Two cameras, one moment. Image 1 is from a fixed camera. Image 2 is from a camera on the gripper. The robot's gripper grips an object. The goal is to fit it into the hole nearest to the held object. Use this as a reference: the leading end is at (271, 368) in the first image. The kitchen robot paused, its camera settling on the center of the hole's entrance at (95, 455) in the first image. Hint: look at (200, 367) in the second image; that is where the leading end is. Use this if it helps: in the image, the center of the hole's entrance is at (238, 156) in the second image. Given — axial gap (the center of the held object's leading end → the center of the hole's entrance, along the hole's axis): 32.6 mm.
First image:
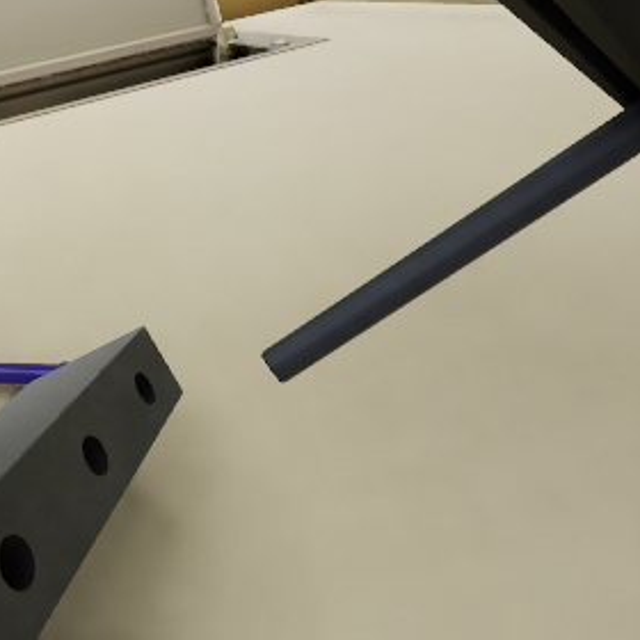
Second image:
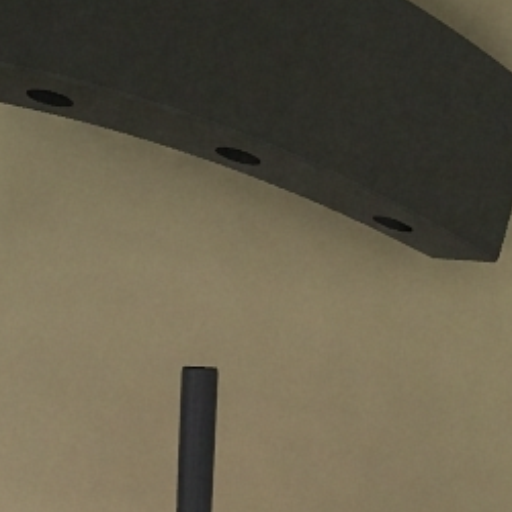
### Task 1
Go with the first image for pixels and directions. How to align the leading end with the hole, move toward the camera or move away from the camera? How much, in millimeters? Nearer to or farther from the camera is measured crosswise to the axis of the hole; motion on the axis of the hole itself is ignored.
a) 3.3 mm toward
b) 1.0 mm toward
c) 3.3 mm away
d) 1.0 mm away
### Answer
a

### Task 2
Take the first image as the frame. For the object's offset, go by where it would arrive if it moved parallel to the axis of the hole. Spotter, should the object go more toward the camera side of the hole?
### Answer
Yes

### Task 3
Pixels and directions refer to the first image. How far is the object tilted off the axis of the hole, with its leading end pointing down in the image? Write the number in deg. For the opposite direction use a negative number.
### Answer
10.6

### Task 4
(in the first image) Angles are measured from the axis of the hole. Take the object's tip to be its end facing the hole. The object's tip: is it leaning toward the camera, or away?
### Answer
toward

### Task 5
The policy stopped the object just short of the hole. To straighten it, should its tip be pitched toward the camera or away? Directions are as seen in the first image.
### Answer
Its tip should be pitched away from the camera.

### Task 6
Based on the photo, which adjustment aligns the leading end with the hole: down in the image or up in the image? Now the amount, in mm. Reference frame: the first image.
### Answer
down, 2.1 mm

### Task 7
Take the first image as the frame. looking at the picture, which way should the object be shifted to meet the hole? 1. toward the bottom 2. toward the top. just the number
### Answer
1

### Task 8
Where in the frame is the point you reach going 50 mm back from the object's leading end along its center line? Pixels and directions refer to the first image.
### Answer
(598, 153)

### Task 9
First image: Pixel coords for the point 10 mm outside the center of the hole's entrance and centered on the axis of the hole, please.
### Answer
(144, 435)

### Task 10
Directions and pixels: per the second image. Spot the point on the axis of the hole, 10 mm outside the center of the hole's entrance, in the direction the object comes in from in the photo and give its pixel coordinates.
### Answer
(218, 216)

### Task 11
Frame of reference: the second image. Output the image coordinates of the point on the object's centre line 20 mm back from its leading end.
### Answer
(194, 496)

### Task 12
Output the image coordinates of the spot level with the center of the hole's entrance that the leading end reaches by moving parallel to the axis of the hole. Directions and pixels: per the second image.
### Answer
(263, 163)

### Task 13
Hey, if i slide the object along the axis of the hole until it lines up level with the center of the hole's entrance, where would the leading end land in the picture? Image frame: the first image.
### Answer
(100, 439)
